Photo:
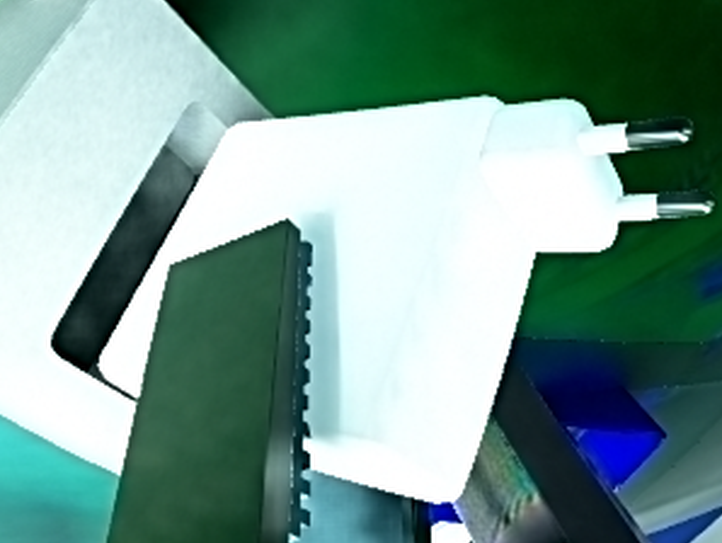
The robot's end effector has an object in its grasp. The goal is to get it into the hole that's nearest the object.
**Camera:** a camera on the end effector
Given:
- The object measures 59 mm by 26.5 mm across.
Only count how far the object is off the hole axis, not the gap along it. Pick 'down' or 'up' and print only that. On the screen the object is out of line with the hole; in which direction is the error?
down
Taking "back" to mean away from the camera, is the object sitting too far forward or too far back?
too far back
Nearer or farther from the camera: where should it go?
nearer
